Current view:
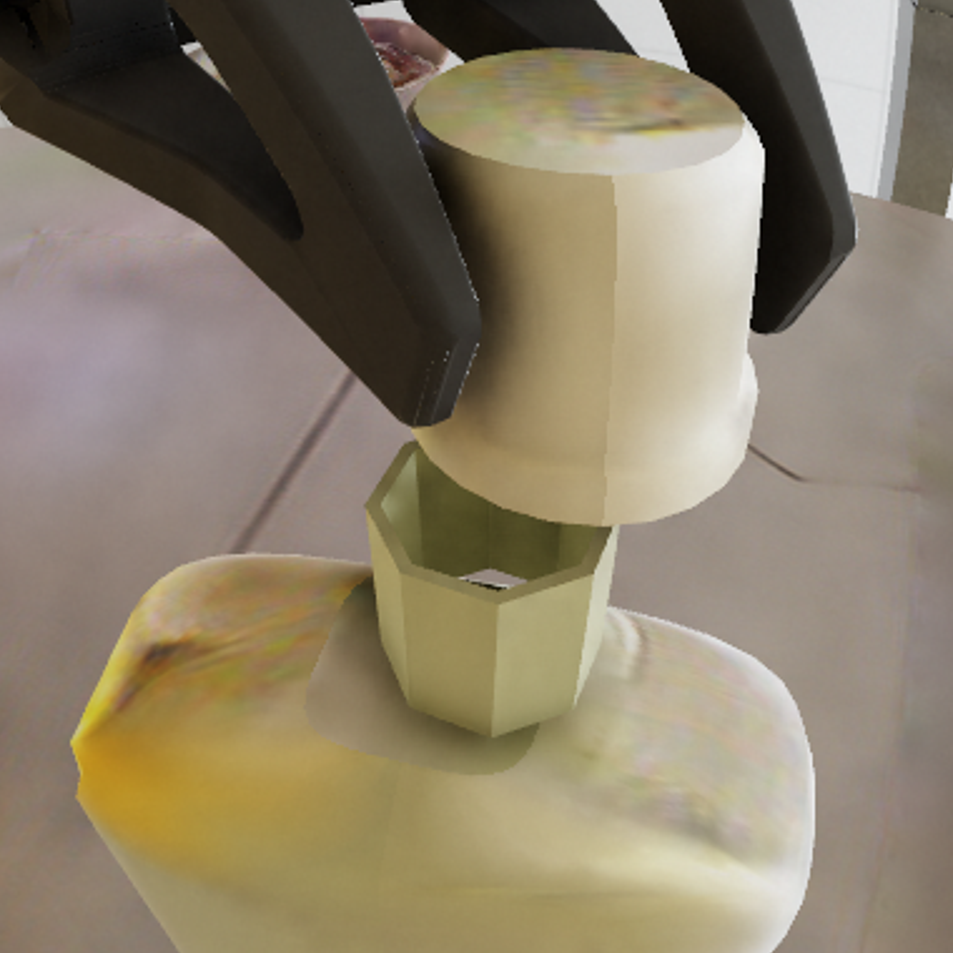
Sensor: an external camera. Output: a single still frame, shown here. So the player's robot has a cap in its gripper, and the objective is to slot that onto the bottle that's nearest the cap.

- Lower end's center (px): [578, 396]
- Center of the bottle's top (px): [493, 503]
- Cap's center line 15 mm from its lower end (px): [582, 242]
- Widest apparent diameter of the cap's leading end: 347 px
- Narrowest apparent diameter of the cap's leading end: 224 px
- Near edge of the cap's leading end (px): [580, 525]
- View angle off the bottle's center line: 45.6 deg
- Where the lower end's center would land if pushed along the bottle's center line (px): [571, 504]
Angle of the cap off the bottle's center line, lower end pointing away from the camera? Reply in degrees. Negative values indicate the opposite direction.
0.9
